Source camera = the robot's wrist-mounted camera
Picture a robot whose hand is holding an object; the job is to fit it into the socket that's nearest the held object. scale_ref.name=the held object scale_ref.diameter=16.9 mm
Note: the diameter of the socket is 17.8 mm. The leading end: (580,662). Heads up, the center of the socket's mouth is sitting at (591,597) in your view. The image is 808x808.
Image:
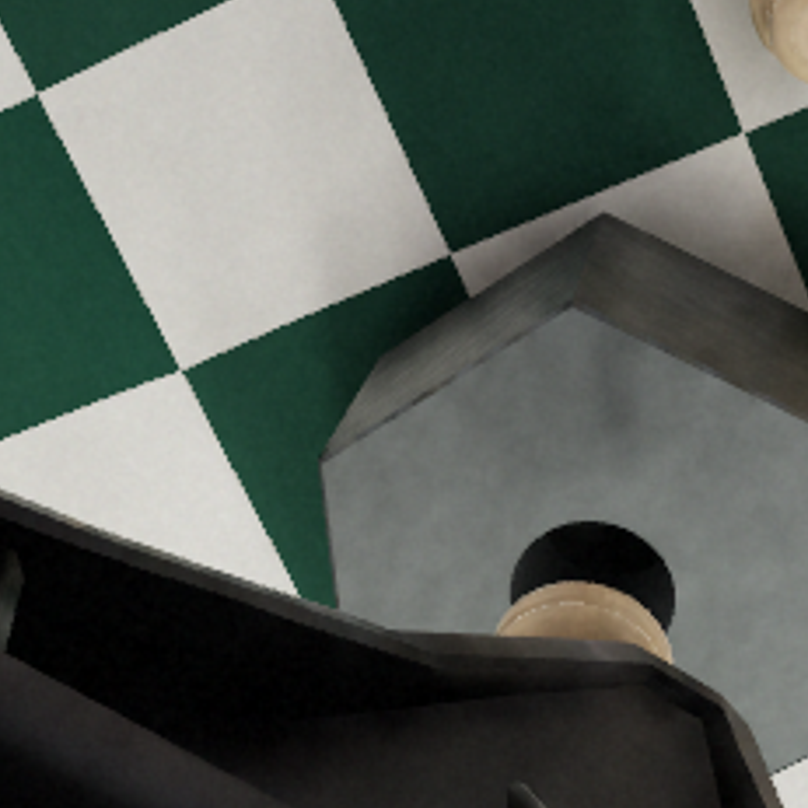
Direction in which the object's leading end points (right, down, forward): [0.19, -0.44, 0.88]
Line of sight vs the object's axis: 28.7 degrees
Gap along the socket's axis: 29.7 mm

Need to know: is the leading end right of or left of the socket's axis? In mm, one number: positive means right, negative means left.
+0.3

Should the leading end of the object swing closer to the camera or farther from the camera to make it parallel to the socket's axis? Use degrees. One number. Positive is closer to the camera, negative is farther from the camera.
-0.9

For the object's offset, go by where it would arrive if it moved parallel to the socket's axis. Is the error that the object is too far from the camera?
No

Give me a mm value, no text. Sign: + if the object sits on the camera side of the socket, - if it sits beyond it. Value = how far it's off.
7.6
